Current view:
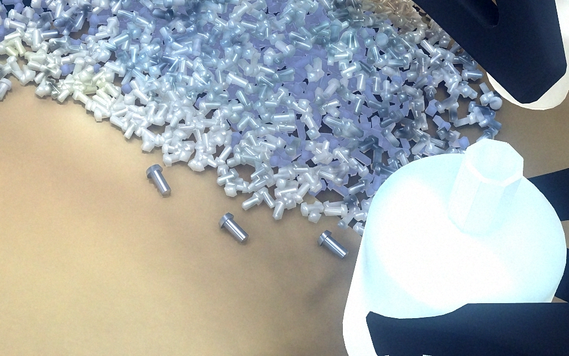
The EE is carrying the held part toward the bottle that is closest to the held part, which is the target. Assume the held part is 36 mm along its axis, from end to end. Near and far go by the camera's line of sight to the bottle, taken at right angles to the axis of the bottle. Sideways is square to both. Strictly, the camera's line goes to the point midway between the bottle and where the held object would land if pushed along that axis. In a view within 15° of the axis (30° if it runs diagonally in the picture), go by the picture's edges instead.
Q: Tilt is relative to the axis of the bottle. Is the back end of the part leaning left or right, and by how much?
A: Right, 4°
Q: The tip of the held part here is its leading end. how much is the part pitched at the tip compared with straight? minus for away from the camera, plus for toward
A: +4°
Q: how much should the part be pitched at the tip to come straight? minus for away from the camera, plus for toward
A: -4°
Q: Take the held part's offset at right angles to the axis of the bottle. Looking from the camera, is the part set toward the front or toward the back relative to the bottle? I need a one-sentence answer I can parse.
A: It is set toward the back.
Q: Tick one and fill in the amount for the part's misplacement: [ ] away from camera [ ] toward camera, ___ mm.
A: Away from camera, 5 mm
